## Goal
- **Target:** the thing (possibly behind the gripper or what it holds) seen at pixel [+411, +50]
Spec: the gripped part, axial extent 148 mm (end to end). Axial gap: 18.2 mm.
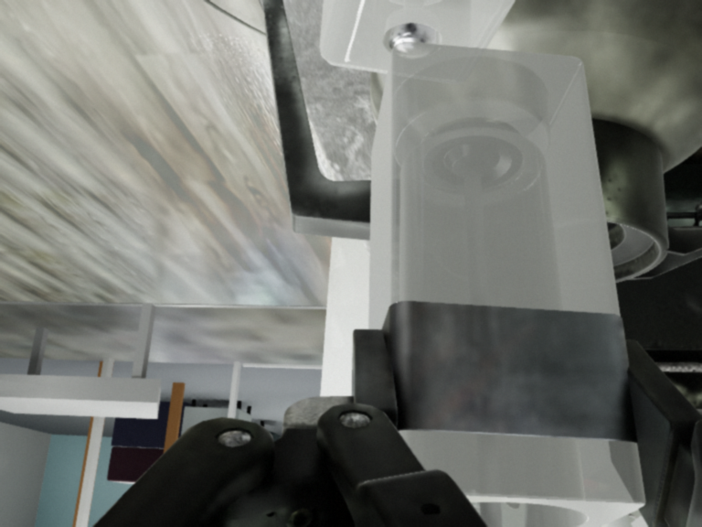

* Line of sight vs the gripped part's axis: 51 deg
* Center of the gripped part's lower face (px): (468, 109)
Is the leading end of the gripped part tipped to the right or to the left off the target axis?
Left
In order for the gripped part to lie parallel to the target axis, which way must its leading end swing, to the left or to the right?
Right
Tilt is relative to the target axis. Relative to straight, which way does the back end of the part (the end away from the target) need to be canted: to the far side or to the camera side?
Far side
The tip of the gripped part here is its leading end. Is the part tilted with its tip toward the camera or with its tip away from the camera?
It's tilted 9° with its tip away from the camera.
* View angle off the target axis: 56 deg
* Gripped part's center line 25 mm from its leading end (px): (473, 189)
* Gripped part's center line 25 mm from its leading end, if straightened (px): (467, 196)
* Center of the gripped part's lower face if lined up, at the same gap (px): (409, 109)
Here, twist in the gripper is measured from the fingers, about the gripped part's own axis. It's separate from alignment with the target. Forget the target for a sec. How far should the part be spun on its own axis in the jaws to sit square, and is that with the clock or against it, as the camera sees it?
4 degrees against the clock
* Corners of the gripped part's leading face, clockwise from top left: (393, 38), (587, 55), (529, 167), (370, 154)
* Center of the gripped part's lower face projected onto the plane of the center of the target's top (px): (469, 50)
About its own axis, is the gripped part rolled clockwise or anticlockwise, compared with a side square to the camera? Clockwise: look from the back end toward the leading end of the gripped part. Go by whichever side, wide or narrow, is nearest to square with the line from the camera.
Clockwise
